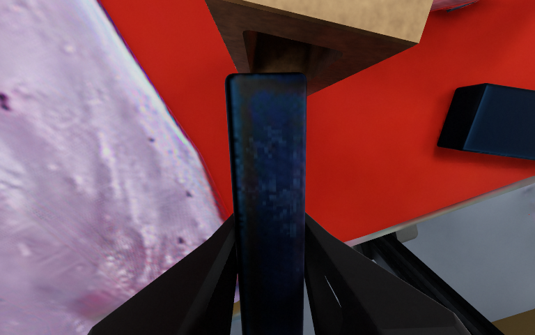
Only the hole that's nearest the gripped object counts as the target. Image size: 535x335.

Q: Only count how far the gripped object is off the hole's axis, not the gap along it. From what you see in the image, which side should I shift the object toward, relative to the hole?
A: The right
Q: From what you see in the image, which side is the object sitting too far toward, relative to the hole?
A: The left
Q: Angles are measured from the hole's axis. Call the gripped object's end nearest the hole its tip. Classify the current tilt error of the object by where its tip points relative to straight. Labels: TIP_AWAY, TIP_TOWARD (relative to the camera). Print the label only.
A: TIP_AWAY
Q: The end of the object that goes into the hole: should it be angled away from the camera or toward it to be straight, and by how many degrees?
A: Toward the camera, 2°
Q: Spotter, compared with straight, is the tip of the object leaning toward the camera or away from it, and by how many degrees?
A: Away from the camera, 2°
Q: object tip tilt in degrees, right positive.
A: -12
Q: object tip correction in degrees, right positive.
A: 12
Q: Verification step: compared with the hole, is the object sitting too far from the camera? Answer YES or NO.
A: YES
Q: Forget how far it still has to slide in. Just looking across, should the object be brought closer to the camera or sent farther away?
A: closer
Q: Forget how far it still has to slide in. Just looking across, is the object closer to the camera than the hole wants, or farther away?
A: farther away
